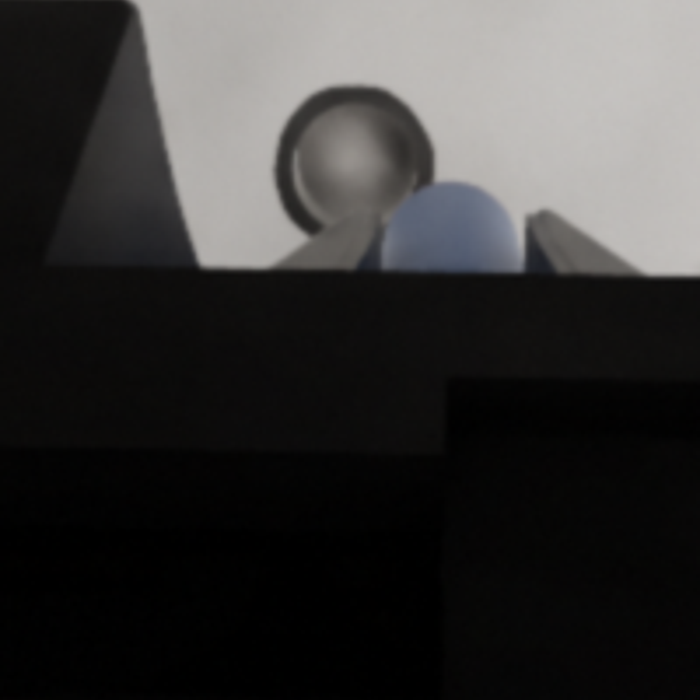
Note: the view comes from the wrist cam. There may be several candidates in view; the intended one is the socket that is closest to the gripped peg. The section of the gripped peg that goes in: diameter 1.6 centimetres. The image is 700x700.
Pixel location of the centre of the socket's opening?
(355, 168)
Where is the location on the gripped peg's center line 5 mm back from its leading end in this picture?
(451, 263)
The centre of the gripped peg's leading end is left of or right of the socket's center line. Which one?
Right
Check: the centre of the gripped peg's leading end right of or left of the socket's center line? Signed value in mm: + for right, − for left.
13
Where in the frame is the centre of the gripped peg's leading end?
(451, 252)
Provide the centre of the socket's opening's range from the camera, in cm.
22.8 cm
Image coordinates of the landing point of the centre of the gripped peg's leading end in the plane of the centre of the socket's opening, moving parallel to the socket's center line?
(446, 189)
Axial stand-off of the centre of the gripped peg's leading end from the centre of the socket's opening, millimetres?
Hard to tell when looking along the axis: probably 18 to 42 mm. A look from the side would help.
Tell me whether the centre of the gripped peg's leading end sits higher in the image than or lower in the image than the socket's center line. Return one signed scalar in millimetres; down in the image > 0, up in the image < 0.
3
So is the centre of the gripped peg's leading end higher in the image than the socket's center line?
No
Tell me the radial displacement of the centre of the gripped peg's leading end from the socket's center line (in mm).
13 mm
